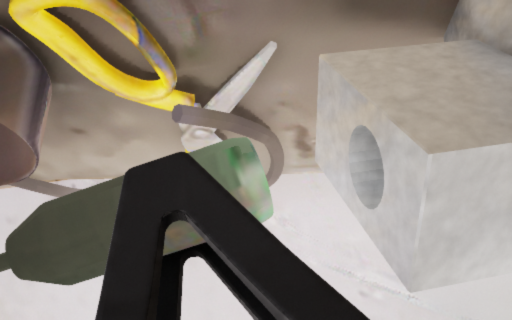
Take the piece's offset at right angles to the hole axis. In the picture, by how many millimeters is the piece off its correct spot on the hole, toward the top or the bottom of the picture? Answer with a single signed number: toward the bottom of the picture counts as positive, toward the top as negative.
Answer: -2 mm

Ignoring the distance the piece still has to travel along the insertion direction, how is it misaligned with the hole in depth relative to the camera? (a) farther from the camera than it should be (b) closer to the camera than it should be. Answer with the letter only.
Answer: b

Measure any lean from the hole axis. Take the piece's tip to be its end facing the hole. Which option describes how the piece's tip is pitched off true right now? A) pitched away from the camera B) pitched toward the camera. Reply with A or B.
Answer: B

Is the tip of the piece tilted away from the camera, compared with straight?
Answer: No

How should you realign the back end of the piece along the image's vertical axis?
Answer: Tilt it up

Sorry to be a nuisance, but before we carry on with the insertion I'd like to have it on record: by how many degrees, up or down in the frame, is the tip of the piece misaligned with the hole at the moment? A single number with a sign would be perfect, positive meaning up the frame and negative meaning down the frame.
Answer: +10°

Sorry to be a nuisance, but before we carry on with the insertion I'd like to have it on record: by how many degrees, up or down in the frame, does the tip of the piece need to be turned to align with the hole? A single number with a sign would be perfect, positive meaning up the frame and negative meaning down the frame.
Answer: -10°
